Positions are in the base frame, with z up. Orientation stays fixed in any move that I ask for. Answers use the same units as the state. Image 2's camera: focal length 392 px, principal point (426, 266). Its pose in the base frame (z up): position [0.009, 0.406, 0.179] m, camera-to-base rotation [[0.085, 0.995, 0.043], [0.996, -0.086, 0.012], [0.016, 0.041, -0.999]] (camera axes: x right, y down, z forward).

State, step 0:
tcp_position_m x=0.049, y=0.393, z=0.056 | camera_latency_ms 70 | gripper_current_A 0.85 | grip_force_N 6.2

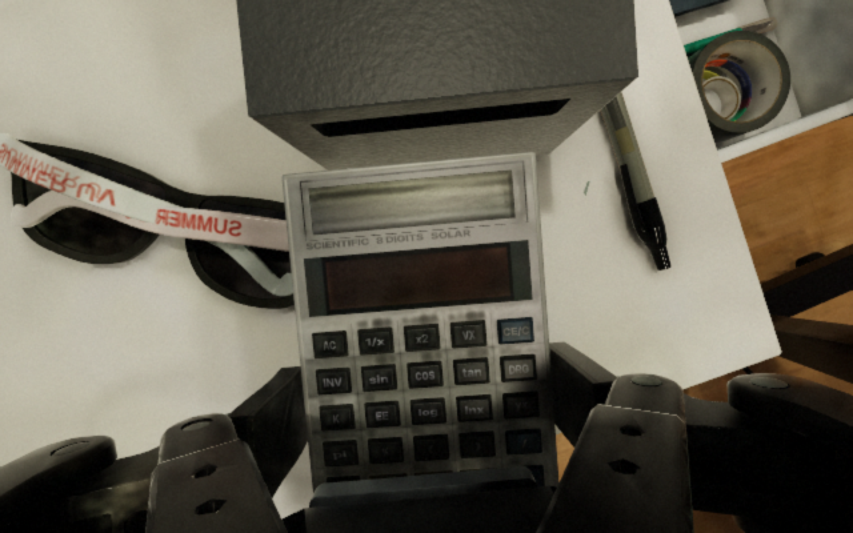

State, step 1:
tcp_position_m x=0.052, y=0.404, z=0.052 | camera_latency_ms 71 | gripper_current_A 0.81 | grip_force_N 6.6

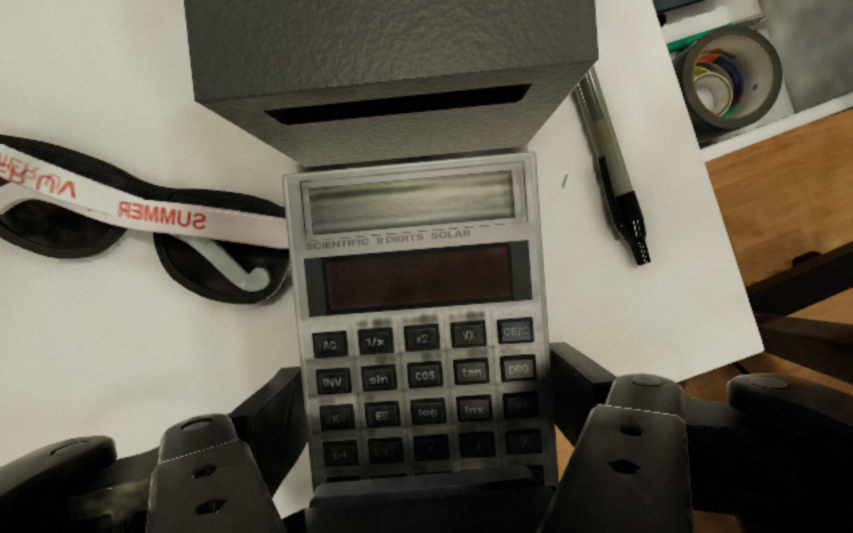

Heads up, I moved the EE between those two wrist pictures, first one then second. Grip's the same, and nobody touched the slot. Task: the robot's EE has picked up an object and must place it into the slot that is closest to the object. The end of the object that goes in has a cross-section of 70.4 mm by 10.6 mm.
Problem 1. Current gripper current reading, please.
0.81 A
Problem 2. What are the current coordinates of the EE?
x=0.052, y=0.404, z=0.052
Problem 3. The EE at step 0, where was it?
x=0.049, y=0.393, z=0.056
